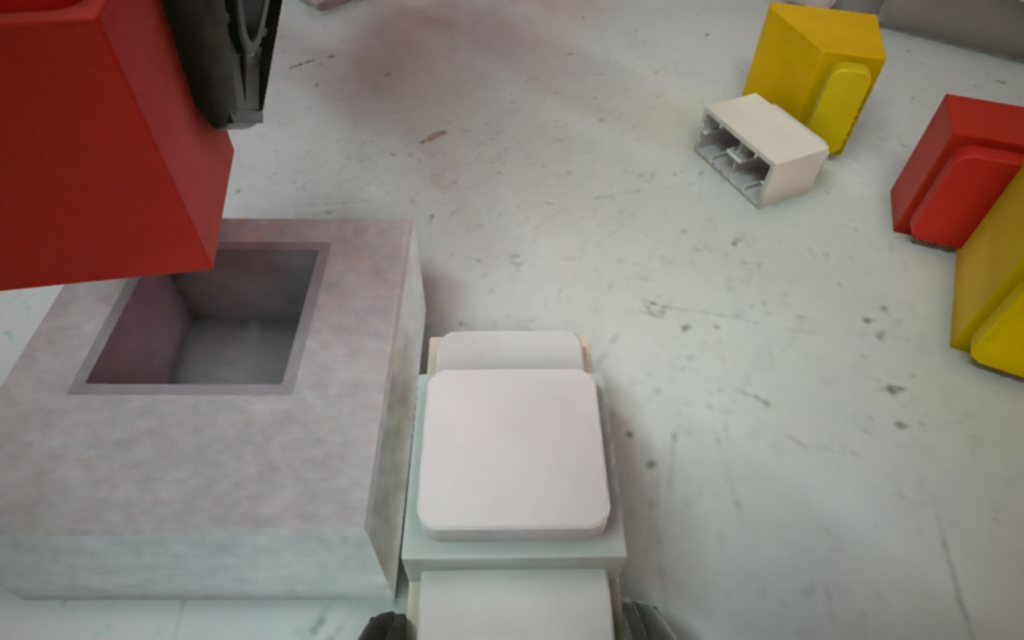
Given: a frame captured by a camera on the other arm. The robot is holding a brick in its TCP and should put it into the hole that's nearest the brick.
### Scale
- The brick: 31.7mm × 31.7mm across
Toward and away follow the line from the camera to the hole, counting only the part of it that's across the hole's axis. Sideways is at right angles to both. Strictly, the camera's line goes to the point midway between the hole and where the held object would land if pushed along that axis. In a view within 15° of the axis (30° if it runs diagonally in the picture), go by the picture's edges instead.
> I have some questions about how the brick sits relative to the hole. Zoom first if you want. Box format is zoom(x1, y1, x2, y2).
zoom(0, 0, 580, 580)
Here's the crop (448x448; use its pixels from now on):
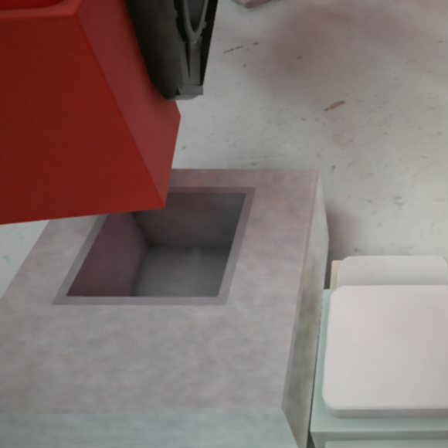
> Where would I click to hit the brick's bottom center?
(96, 164)
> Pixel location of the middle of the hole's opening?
(164, 239)
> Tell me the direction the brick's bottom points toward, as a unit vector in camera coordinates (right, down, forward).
[-0.02, 0.65, 0.76]
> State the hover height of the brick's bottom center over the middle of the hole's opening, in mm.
19
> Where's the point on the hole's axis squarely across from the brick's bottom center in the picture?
(133, 179)
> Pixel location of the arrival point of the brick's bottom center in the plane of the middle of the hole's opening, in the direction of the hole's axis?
(131, 225)
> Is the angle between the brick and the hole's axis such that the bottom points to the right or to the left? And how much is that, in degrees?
1° left
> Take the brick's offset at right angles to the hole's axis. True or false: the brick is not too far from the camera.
False
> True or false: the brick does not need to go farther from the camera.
True
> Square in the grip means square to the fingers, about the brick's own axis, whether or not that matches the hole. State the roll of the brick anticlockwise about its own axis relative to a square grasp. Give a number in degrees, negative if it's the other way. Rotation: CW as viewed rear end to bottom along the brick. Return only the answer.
10
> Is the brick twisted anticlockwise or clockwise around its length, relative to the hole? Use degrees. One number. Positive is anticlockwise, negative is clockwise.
10
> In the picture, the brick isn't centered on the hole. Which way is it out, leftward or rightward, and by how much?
Leftward, 5 mm
